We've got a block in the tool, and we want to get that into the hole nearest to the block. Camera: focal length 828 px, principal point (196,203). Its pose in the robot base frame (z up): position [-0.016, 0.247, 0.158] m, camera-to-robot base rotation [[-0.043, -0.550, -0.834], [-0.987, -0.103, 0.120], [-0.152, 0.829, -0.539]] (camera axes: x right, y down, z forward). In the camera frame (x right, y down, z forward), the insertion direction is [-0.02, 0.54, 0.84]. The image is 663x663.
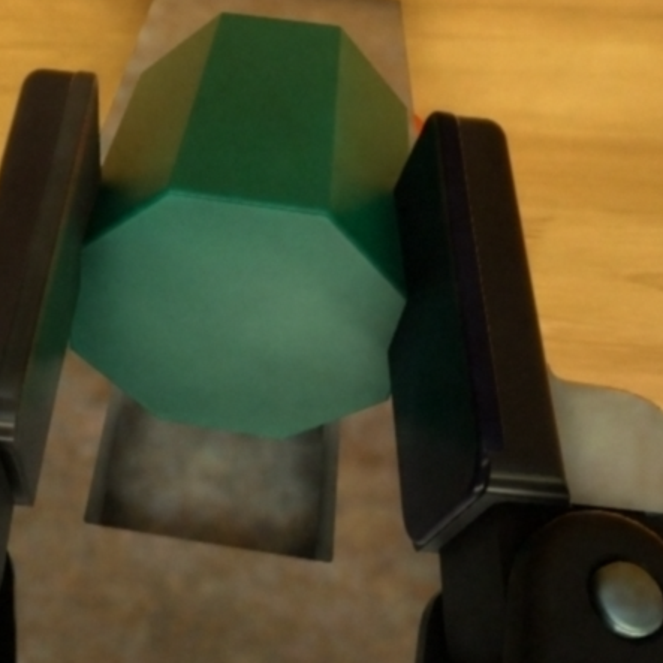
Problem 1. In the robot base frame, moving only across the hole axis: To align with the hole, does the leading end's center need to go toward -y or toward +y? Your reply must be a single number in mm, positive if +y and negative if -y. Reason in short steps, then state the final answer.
Move to the right ≈ -0.1 mm, along [-0.06, -1.00, 0.01]
Move away from the viewer ≈ -3.2 mm, along [0.00, -0.01, -1.00]
y: -0.1 × -1.0 + -3.2 × -0.01 = 0.1 mm
=> 0.1

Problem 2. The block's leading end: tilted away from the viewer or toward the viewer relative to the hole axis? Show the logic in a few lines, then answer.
Leading end at (238,318)
30 mm back along its center line: (258,147)
If it were straight, that would be at (254,203)
The difference has a component of 63.0 px away from the viewer
At about 7.13 px/mm, that's 63.0 / 7.13 = 8.8 mm
Its rear end leans asin(8.8 / 30) = 17° that way, so its leading end points toward the viewer
=> toward

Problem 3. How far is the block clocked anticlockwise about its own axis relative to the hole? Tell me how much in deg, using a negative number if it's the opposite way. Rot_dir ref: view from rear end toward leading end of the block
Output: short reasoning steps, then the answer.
Across its leading end, its midline runs from (174,308) to (303,328)
Matched to the hole, that would run from (174,309) to (303,327)
So it's rolled about 1° clockwise
=> -1

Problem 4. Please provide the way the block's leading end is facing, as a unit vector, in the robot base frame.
[-0.95, 0.04, 0.29]

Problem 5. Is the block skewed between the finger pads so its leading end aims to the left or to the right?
right

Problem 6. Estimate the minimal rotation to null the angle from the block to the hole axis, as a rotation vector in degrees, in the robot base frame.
[-1, -17, -1]

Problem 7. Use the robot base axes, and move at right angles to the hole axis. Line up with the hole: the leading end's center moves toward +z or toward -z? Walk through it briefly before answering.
Move to the right ≈ -0.1 mm, along [-0.06, -1.00, 0.01]
Move away from the viewer ≈ -3.2 mm, along [0.00, -0.01, -1.00]
z: -0.1 × 0.01 + -3.2 × -1.0 = 3.2 mm
=> +z

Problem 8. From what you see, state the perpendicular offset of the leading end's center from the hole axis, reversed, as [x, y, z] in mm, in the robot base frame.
[0.0, 0.1, 3.2]

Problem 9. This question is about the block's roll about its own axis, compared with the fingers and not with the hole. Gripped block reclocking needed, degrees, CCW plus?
+6°

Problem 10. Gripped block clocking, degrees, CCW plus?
-6°

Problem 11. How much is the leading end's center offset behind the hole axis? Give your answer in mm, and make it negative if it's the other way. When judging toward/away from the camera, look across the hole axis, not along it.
3.2

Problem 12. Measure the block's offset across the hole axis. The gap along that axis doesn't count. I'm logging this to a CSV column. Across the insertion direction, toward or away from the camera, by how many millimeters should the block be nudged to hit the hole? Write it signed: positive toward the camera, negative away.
3.2

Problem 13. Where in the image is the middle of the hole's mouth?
(223,418)

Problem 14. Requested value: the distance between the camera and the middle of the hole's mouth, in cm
14.9 cm

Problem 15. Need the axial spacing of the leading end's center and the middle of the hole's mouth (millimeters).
34.0 mm

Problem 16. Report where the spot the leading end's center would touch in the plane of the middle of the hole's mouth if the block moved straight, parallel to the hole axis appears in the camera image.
(226,400)
